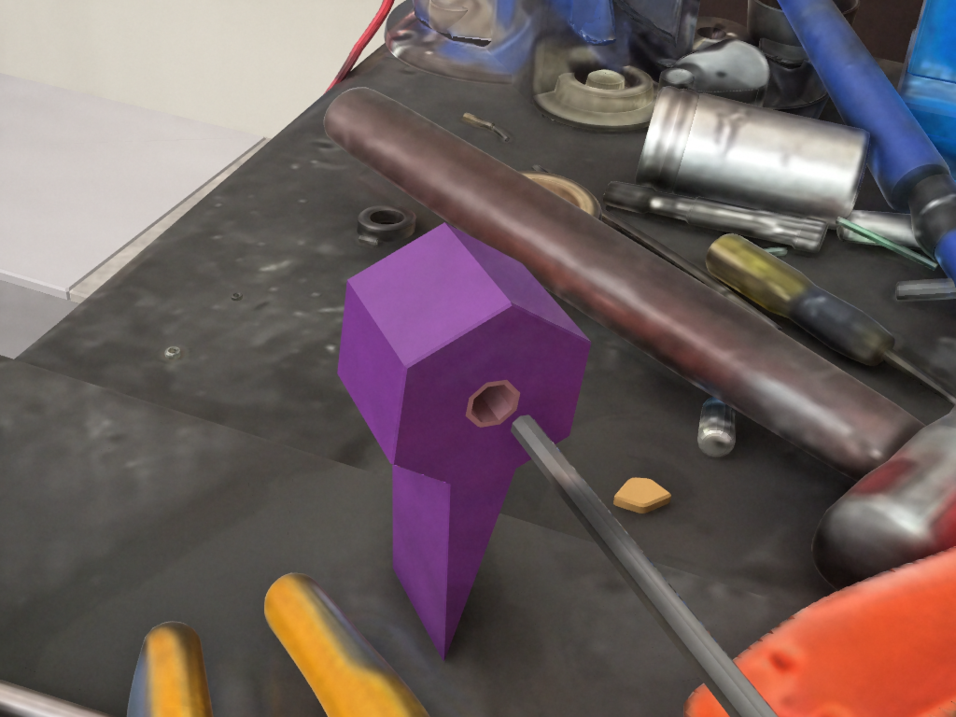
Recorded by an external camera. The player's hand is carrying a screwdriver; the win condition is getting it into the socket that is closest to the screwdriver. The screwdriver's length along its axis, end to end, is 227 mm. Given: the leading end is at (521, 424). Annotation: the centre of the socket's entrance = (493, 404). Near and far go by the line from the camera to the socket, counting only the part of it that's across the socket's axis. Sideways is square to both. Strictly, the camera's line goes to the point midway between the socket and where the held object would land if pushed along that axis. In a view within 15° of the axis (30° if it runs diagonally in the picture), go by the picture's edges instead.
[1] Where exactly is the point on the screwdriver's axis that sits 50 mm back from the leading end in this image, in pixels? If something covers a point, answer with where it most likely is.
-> (661, 597)

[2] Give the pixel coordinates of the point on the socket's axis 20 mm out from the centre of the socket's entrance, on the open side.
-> (538, 465)

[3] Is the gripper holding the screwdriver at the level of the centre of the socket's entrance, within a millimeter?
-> no

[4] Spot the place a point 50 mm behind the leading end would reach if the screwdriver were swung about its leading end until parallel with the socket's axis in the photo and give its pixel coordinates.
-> (654, 603)

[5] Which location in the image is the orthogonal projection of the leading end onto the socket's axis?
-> (513, 432)

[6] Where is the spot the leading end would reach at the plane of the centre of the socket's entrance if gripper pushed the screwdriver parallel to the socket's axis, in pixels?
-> (500, 396)

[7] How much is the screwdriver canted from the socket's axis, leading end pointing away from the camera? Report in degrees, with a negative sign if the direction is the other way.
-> 0

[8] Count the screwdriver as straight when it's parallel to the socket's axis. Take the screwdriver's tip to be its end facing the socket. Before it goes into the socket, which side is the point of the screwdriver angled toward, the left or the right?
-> It's angled toward the left.

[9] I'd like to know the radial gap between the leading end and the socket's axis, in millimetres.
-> 2.2 mm
